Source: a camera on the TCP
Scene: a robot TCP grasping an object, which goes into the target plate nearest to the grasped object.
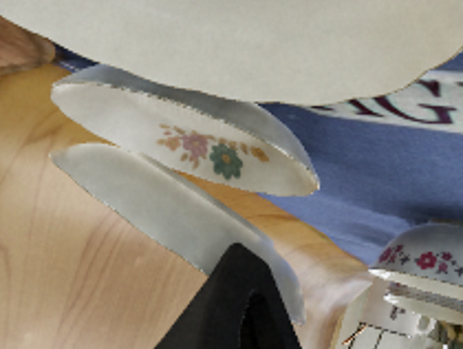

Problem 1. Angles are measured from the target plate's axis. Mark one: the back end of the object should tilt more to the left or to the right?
right
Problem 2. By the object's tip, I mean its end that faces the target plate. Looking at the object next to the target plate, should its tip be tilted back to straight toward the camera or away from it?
Its tip should be tilted back away from the camera.
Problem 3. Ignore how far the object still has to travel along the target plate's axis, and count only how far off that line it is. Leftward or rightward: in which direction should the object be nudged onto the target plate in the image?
Leftward
